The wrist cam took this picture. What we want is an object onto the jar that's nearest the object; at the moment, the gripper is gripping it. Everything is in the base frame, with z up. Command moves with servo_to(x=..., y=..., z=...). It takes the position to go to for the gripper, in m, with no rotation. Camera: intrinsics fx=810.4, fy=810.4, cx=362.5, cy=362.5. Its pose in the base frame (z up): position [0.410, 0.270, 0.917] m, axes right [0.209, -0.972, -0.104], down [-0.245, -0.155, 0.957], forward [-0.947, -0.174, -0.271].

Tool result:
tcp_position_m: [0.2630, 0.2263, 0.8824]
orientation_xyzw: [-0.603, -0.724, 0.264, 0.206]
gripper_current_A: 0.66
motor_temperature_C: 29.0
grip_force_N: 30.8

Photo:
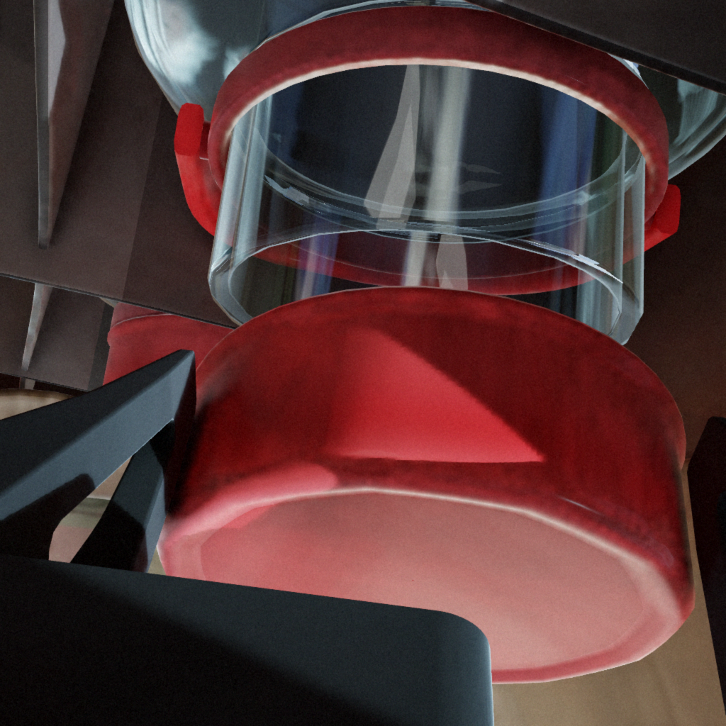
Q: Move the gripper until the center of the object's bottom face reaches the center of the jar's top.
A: servo_to(x=0.2652, y=0.2315, z=0.8530)

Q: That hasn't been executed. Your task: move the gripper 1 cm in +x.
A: servo_to(x=0.2730, y=0.2263, z=0.8824)
